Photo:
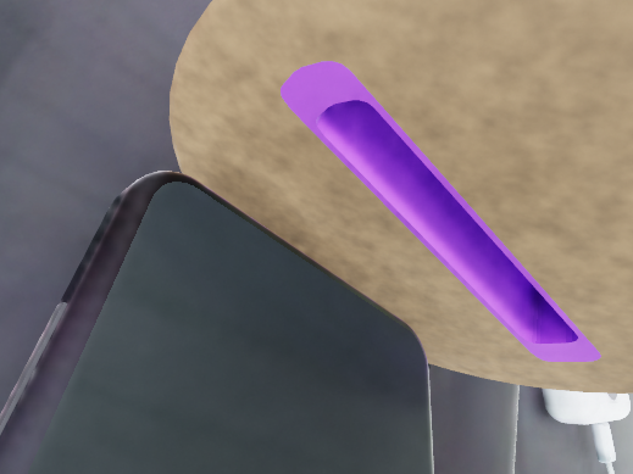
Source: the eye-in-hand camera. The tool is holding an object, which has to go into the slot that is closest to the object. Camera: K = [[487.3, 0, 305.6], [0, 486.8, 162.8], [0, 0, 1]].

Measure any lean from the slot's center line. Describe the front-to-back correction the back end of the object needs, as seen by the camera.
Leaning away from the camera
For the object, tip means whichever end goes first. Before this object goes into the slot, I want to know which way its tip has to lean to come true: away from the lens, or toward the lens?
Toward the lens
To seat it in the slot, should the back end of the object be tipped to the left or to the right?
left
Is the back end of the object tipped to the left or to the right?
right
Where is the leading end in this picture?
[301, 263]
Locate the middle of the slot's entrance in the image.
[459, 242]
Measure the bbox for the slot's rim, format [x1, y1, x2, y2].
[322, 100, 573, 343]
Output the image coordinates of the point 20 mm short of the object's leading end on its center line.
[286, 362]
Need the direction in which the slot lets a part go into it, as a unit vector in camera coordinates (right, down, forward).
[0.34, -0.71, 0.62]
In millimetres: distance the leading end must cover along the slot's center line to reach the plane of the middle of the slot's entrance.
14 mm
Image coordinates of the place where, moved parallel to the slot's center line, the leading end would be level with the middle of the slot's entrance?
[324, 209]
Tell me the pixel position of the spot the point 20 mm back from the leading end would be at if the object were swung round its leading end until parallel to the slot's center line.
[261, 358]
